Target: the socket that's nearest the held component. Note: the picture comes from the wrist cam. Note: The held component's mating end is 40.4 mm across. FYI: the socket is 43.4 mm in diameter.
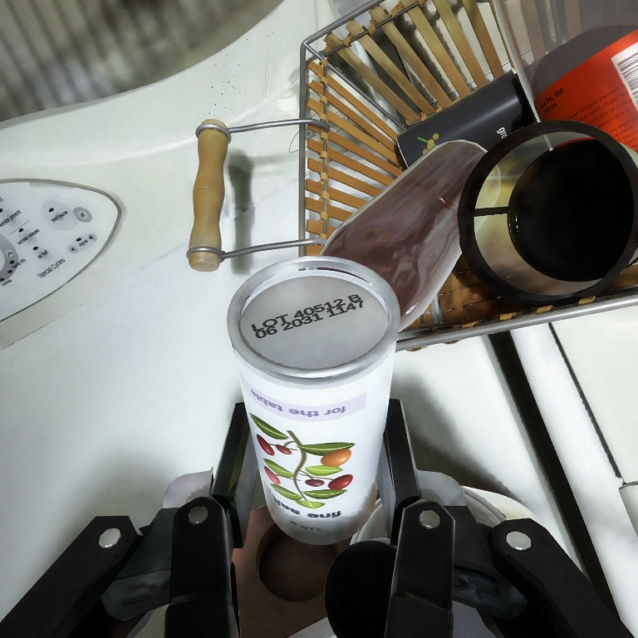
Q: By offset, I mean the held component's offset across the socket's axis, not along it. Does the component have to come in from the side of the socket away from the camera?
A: No
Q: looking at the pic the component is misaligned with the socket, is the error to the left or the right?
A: to the right
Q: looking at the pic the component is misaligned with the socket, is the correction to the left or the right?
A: to the left
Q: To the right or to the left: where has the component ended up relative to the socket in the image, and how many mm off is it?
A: To the right, 12.0 mm
